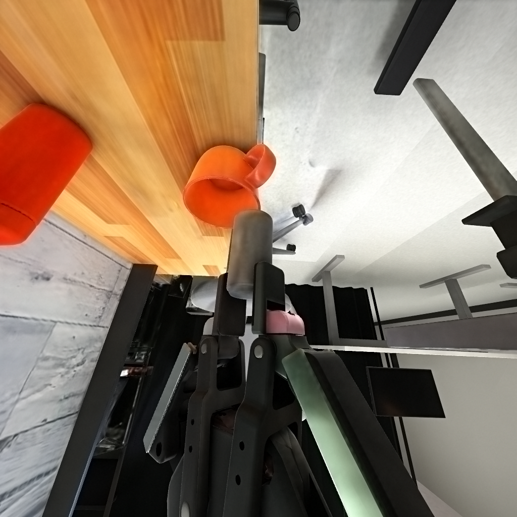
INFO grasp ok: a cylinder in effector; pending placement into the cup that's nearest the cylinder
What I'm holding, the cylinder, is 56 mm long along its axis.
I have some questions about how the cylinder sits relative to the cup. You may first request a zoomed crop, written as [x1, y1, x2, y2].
[100, 150, 320, 370]
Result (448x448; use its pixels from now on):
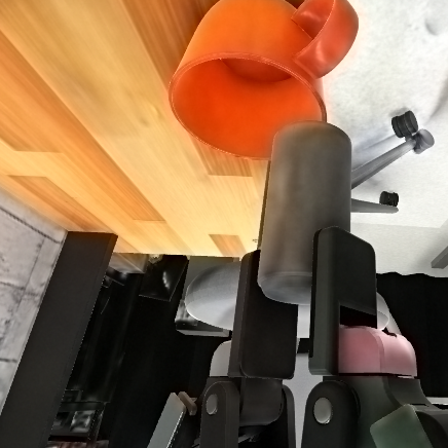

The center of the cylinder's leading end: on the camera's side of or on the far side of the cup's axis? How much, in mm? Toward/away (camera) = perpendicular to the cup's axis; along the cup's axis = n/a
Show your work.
Leading end at (312, 144), cup at (249, 117)
Gap along the axis ≈ 12.3 mm
Pushed straight in, it lands at (314, 117)
Its miss has a component of 9.1 px towards the camera
Scale that way ≈ 1.76 px/mm
Offset = 9.1 / 1.76 = 5.2 mm
Answer: camera's side, 5.2 mm

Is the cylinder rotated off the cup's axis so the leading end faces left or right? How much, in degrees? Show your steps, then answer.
Leading end at (312, 144)
50 mm back along its center line: (303, 280)
If it were straight, that would be at (304, 280)
The difference has a component of 0.1 px left
At about 3.28 px/mm, that's 0.1 / 3.28 = 0.0 mm
Its tail end leans asin(0.0 / 50) = 0° that way
Answer: 0°
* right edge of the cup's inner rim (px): (321, 127)
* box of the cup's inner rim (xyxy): [173, 59, 321, 158]
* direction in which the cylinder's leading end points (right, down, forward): [0.04, -0.91, 0.42]
